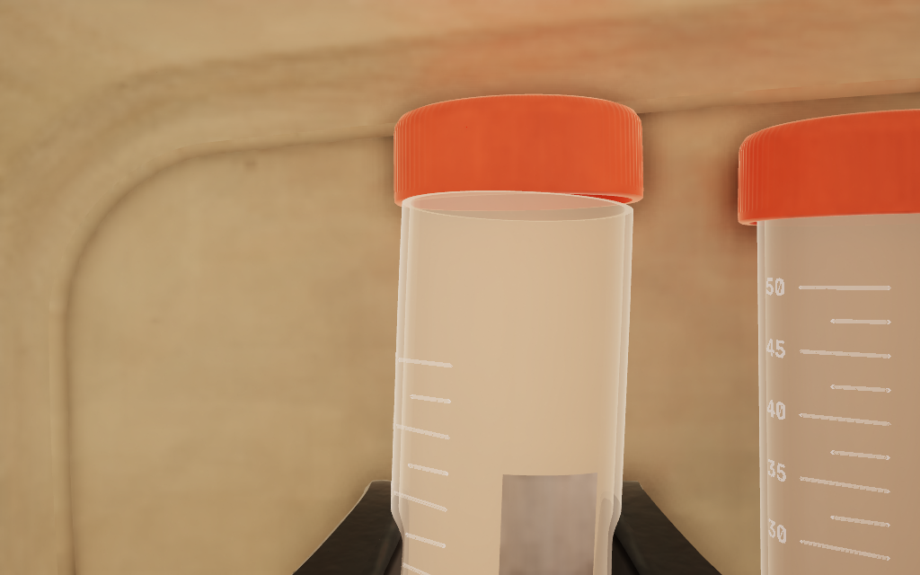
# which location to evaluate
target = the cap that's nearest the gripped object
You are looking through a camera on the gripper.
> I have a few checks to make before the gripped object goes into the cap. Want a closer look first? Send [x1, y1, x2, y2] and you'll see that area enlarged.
[360, 70, 850, 560]
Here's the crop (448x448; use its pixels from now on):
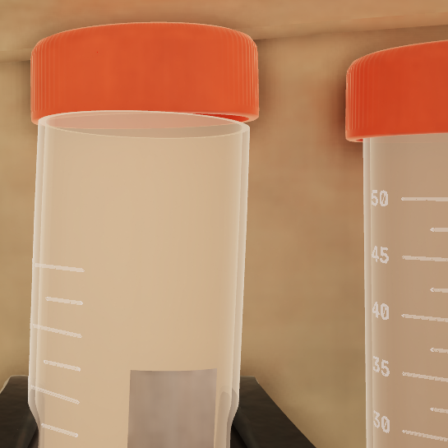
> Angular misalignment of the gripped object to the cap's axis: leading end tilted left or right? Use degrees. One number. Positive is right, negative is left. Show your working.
Leading end at (143, 126)
30 mm back along its center line: (134, 337)
If it were straight, that would be at (146, 335)
The difference has a component of 11.1 px left
At about 7.04 px/mm, that's 11.1 / 7.04 = 1.6 mm
Its rear end leans asin(1.6 / 30) = 3° that way, so its leading end points right
Final answer: 3
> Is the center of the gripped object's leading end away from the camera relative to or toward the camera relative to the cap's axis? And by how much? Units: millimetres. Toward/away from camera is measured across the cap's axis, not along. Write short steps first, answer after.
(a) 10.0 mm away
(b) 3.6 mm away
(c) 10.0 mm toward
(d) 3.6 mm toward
Leading end at (143, 126), cap at (143, 121)
Gap along the axis ≈ 1.3 mm
Pushed straight in, it lands at (143, 116)
Its miss has a component of 5.1 px toward the camera
Scale that way ≈ 0.51 px/mm
Offset = 5.1 / 0.51 = 10.0 mm
Final answer: c
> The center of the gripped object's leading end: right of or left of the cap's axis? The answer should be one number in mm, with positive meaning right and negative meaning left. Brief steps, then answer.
Leading end at (143, 126), cap at (143, 121)
Gap along the axis ≈ 1.3 mm
Pushed straight in, it lands at (143, 116)
Its miss has a component of 0.9 px left
Scale that way ≈ 6.74 px/mm
Offset = 0.9 / 6.74 = 0.1 mm
Final answer: -0.1
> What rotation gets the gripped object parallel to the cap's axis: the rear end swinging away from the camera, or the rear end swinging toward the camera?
away
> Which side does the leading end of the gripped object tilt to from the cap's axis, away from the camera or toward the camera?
away
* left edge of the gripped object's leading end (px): (39, 122)
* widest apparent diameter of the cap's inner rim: 209 px
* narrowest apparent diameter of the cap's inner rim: 15 px
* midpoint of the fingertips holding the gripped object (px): (129, 430)
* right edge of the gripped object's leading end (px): (248, 129)
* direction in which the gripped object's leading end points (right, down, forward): [0.04, -1.00, 0.03]
